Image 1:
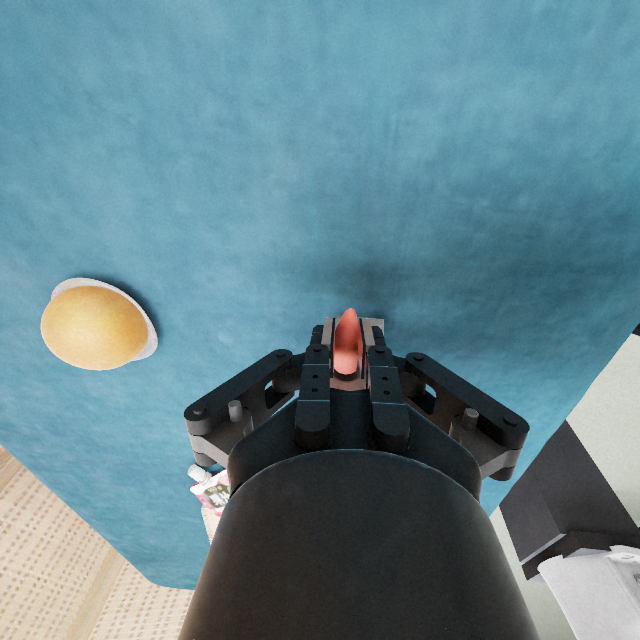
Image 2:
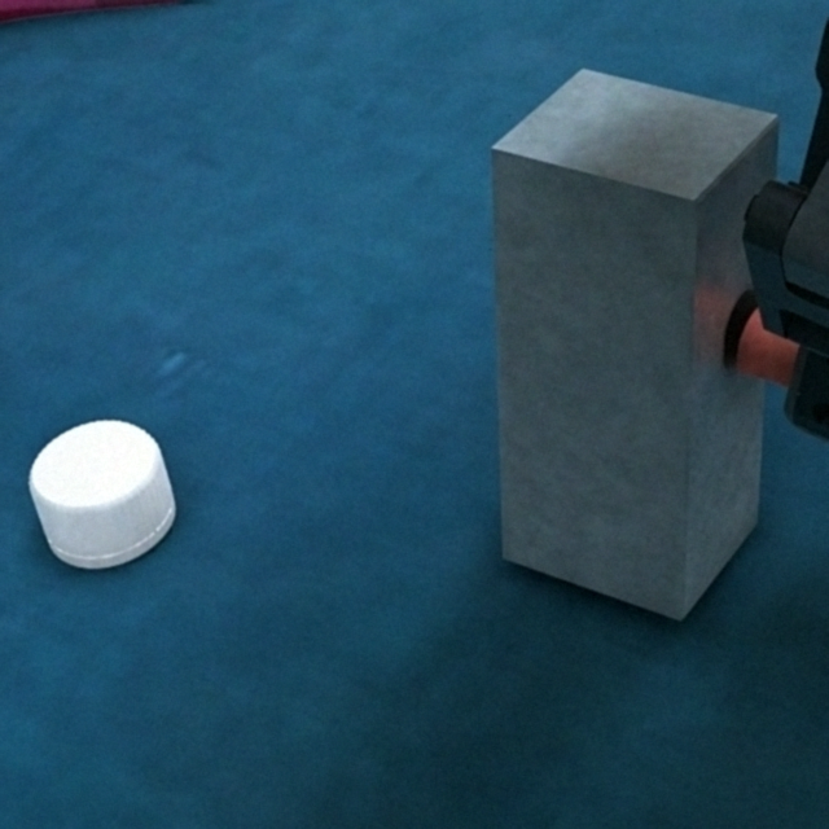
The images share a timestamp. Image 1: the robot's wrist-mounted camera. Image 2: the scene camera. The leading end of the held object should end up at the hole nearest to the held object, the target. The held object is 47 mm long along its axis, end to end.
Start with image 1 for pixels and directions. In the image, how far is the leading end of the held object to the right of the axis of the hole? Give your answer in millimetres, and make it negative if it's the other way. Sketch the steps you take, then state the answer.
Leading end at (345, 366), hole at (345, 371)
Gap along the axis ≈ 2.6 mm
Pushed straight in, it lands at (345, 368)
Its miss has a component of 0.1 px to the left
Scale that way ≈ 1.47 px/mm
Offset = 0.1 / 1.47 = 0.1 mm
So: -0.1

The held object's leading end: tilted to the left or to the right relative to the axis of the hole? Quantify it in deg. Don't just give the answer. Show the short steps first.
Leading end at (345, 366)
30 mm back along its center line: (347, 330)
If it were straight, that would be at (346, 331)
The difference has a component of 1.1 px to the right
At about 1.61 px/mm, that's 1.1 / 1.61 = 0.7 mm
Its back end leans asin(0.7 / 30) = 1° that way, so its leading end points to the left
So: Left, 1 degree

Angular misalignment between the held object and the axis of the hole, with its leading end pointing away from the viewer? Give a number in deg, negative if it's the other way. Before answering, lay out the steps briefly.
If it were straight, the held object would be seen about 45° from end-on
It's seen about 48° from end-on
Its back end leans 48 - 45 = 3° away from the viewer, so its leading end points toward the viewer
So: -3

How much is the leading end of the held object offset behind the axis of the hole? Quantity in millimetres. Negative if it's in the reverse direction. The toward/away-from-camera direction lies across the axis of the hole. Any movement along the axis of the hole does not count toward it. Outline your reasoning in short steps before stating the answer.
Image 1: leading end at (345, 366), hole at (345, 371)
Image 2: leading end at (752, 339), hole at (741, 328)
Let g be the gap along the axis, d the offset away from image 1's camera, and s the offset to the right in image 1
s ≈ 0.0 mm
In image 1 it looks 3.3 mm out along the axis: 0.7 g + 0.72 d = 3.3
In image 2 it looks 2.9 mm out along the axis: 0.94 g + 0.22 d - 0.25 s = 2.9
Solving: g = 2.6 mm, d = 2.1 mm
So: 2.1
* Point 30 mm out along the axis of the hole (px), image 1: (346, 337)
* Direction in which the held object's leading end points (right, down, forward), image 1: [0.00, 0.83, 0.55]
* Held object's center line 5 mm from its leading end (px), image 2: (773, 346)
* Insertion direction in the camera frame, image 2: [-0.85, -0.28, 0.45]
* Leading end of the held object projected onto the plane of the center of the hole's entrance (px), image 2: (741, 336)
